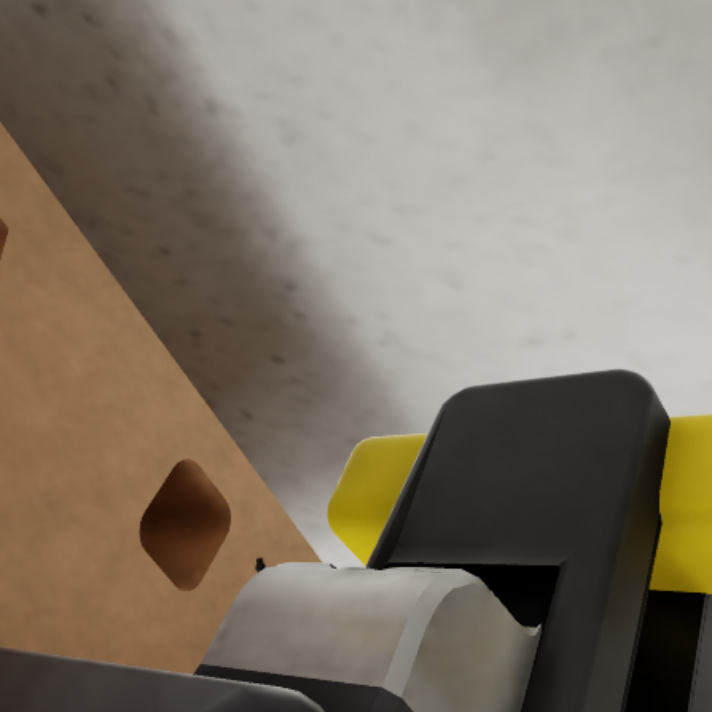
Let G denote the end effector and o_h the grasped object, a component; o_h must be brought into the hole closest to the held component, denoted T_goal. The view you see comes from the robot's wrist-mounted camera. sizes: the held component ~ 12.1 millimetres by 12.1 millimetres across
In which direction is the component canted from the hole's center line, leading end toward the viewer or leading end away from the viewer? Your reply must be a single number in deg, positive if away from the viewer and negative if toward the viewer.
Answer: 5.7
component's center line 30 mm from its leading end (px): (614, 504)

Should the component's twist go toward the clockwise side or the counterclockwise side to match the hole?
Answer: clockwise
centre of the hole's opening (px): (187, 524)

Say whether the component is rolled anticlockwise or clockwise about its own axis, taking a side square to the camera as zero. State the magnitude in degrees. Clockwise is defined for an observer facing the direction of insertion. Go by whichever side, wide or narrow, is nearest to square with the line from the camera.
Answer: clockwise, 34.6°
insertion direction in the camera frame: [-0.83, 0.17, 0.54]
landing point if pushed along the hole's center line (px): (143, 509)
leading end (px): (360, 505)

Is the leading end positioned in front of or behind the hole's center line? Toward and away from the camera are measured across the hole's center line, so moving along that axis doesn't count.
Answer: in front

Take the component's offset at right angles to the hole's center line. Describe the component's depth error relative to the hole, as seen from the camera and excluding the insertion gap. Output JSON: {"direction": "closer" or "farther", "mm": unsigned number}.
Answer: {"direction": "closer", "mm": 8}
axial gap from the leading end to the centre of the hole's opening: 35 mm

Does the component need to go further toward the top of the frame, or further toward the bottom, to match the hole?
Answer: Further toward the bottom

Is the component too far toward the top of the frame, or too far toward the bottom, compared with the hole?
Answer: Too far toward the top

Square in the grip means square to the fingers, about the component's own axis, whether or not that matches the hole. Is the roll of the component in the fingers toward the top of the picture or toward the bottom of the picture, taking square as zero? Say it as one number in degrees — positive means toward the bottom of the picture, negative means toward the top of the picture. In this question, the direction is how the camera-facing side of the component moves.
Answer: 5.3

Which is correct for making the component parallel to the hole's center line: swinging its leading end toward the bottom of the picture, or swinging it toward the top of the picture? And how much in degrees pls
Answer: down, 0.6°

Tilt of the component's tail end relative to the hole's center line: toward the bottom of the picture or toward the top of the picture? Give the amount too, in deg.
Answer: down, 0.6°
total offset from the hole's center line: 8 mm
